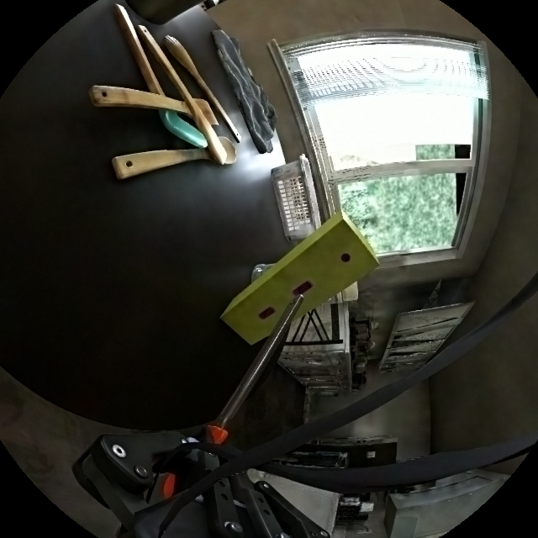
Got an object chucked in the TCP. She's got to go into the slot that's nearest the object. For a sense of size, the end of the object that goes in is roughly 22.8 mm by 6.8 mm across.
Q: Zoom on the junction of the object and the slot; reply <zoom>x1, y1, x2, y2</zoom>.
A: <zoom>250, 260, 350, 360</zoom>
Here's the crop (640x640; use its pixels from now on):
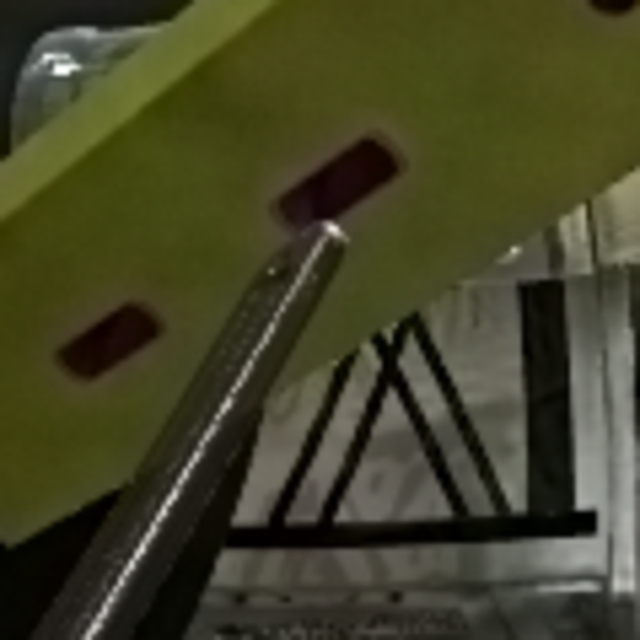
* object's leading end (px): (312, 240)
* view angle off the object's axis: 42°
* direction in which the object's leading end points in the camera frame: [0.43, -0.48, 0.76]
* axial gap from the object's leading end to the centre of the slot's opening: 9 mm
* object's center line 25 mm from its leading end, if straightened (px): (290, 320)
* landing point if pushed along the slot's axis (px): (320, 213)
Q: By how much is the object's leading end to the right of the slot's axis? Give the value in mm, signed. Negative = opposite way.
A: -2
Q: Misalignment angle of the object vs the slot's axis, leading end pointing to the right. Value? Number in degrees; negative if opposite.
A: 9
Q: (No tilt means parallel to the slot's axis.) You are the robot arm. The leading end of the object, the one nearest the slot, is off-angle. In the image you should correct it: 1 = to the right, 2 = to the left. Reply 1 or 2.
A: 2
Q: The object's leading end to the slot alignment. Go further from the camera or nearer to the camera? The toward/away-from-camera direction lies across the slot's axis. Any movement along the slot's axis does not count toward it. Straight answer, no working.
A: nearer
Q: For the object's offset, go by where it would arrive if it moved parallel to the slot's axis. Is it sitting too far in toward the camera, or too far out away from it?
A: Too far out away from it
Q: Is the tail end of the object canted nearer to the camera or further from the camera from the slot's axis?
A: further
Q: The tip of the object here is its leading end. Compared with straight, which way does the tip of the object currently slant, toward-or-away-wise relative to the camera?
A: Toward the camera
